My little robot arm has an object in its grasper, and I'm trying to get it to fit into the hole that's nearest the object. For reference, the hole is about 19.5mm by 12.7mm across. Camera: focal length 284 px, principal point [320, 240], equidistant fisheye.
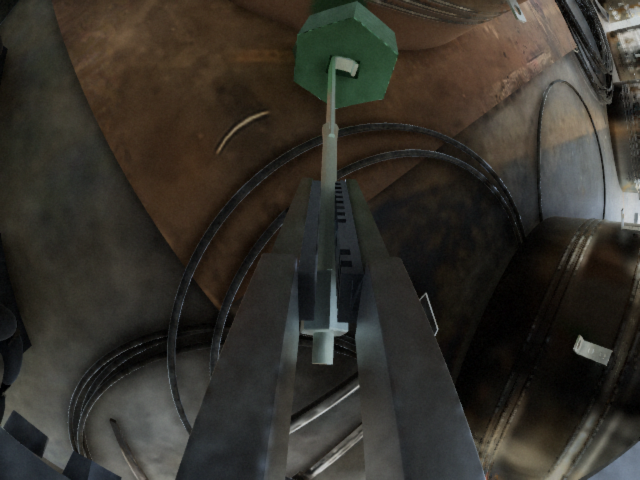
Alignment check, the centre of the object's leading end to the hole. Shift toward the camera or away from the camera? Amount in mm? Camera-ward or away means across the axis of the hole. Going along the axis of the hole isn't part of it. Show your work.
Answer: Leading end at [343, 62], hole at [343, 67]
Gap along the axis ≈ 1.4 mm
Pushed straight in, it lands at [343, 61]
Its miss has a component of 5.2 px toward the camera
Scale that way ≈ 1.47 px/mm
Offset = 5.2 / 1.47 = 3.5 mm
Answer: 3.5 mm away

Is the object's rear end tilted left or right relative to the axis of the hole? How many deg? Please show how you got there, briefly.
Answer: Leading end at [343, 62]
50 mm back along its center line: [345, 112]
If it were straight, that would be at [332, 111]
The difference has a component of 12.3 px right
At about 2.3 px/mm, that's 12.3 / 2.3 = 5.3 mm
Its rear end leans asin(5.3 / 50) = 6° that way, so its leading end points left
Answer: 6° right

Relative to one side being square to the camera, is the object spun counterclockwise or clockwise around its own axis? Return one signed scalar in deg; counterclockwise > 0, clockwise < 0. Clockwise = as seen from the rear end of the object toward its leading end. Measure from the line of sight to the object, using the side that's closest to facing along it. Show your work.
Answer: Across its leading end, its midline runs from [332, 60] to [353, 65]
Square to the camera, that would run from [332, 63] to [353, 62]
So it's rolled about 17° clockwise
Answer: -17

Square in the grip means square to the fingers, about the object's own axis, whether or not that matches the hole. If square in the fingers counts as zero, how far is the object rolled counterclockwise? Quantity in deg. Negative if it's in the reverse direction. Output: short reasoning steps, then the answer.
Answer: Across its leading end, its midline runs from [332, 60] to [353, 65]
Square in the fingers, that would run from [332, 62] to [353, 63]
So it's rolled about 11° clockwise
Answer: -11

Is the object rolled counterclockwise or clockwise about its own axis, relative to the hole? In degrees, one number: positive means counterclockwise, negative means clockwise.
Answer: -5

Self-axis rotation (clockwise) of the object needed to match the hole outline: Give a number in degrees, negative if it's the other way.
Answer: -5
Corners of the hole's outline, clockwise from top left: [328, 54], [362, 61], [357, 79], [325, 73]
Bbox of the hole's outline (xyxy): [325, 54, 362, 79]
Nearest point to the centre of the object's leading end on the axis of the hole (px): [343, 68]
